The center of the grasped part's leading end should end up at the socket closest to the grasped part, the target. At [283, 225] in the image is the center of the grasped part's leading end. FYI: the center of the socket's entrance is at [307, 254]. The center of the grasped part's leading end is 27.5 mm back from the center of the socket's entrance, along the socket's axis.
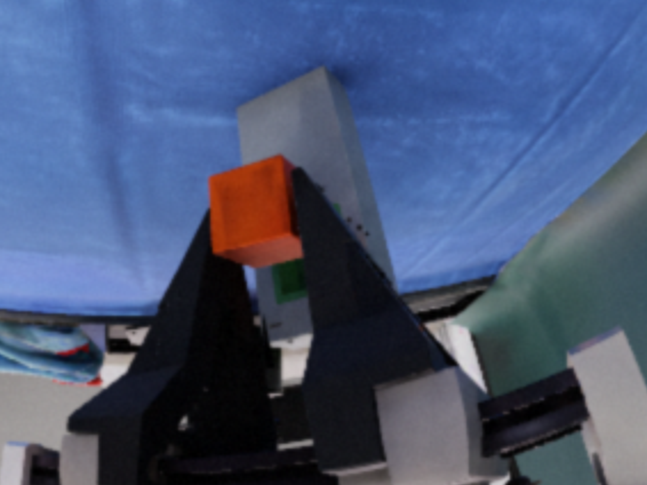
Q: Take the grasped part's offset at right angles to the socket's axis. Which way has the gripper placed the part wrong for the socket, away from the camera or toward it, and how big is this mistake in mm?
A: Toward the camera, 3 mm.
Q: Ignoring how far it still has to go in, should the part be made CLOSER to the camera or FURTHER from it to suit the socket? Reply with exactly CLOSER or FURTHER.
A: FURTHER
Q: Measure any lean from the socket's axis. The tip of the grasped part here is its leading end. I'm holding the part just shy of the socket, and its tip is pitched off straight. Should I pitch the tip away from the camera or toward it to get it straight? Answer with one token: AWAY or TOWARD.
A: TOWARD
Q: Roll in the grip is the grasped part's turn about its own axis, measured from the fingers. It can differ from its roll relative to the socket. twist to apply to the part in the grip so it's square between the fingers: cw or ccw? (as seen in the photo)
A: ccw
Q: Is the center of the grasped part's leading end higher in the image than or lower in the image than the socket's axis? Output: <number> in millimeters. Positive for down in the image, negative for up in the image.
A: -5
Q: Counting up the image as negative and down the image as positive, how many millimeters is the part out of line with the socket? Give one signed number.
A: -5 mm
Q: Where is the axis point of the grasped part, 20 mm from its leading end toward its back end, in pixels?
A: [254, 208]
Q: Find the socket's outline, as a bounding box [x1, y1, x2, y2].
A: [273, 211, 346, 295]
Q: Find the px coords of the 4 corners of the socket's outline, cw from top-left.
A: [273, 233], [333, 211], [346, 276], [282, 295]
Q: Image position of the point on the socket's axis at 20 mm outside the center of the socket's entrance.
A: [280, 241]
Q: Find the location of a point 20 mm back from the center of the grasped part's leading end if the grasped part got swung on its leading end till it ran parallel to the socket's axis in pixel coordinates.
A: [249, 206]
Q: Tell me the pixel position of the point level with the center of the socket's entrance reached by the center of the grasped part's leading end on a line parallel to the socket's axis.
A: [321, 244]
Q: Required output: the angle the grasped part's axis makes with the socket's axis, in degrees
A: 5 degrees
